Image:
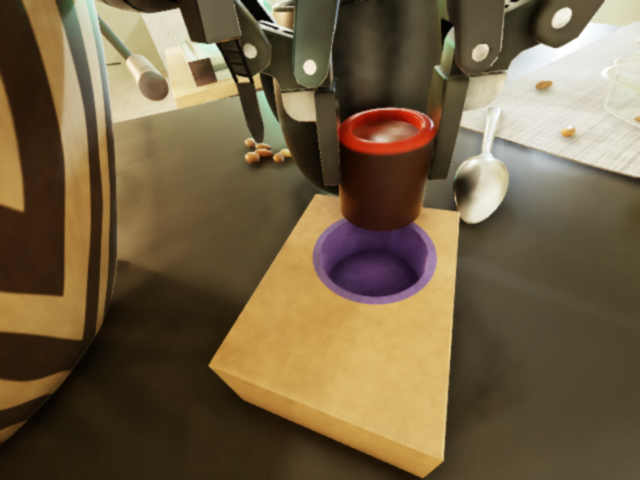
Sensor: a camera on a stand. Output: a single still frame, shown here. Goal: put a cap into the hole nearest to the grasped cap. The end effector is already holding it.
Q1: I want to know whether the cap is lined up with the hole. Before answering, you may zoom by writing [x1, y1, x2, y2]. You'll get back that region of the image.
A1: [250, 90, 510, 350]
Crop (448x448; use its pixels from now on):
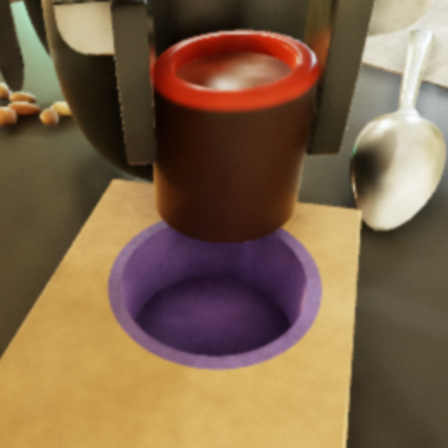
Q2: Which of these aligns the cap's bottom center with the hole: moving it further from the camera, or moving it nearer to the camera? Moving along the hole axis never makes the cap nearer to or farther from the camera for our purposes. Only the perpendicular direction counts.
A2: Nearer
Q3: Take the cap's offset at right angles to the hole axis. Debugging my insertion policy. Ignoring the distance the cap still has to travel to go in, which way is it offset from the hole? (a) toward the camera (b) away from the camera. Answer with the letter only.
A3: b
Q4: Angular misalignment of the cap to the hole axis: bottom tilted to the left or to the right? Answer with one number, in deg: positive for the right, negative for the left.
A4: -1
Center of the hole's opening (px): (211, 277)
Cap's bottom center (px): (223, 196)
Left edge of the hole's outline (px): (121, 275)
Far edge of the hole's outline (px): (213, 217)
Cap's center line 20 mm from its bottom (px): (226, 133)
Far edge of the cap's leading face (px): (224, 157)
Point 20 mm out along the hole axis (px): (212, 212)
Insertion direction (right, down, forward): [0.12, 0.71, 0.70]
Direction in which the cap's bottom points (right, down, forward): [0.11, 0.71, 0.70]
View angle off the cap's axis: 52 degrees
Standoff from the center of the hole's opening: 0.4 mm
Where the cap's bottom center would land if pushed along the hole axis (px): (223, 198)
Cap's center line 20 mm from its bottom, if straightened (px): (225, 133)
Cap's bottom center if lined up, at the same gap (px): (211, 276)
